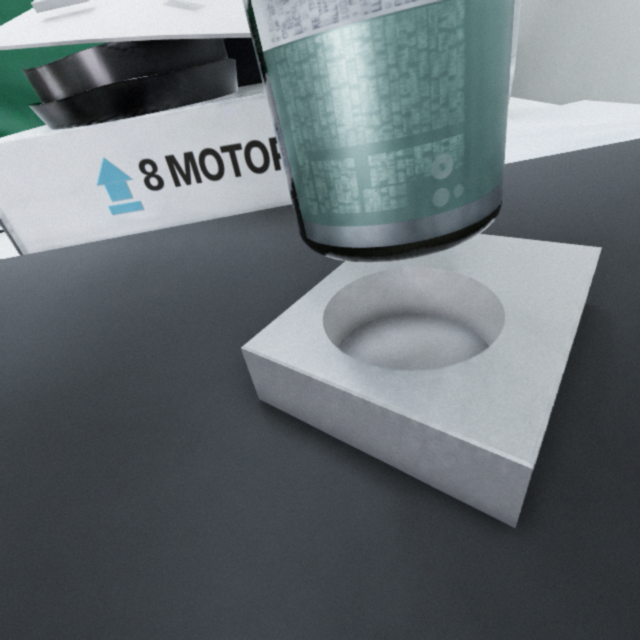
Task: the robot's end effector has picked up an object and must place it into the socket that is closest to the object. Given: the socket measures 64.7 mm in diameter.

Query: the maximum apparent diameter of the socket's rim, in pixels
182
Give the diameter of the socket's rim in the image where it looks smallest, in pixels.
103
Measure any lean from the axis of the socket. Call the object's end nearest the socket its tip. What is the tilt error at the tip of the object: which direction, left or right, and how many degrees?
Right, 3°
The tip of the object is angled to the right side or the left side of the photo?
It is angled to the right side.
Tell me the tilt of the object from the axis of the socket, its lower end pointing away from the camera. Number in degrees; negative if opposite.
-1
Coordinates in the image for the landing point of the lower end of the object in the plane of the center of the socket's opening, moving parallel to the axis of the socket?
[398, 303]
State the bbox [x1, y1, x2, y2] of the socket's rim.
[323, 267, 505, 370]
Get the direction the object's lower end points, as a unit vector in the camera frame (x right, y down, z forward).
[0.20, 0.81, 0.54]
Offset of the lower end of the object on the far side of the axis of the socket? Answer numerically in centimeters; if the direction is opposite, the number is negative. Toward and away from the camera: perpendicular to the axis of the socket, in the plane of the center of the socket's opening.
0.43
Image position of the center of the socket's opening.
[408, 309]
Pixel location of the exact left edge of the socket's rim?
[323, 312]
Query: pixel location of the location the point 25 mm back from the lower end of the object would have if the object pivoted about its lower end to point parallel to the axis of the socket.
[392, 143]
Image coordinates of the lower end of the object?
[395, 223]
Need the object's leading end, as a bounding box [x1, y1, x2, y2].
[307, 192, 495, 266]
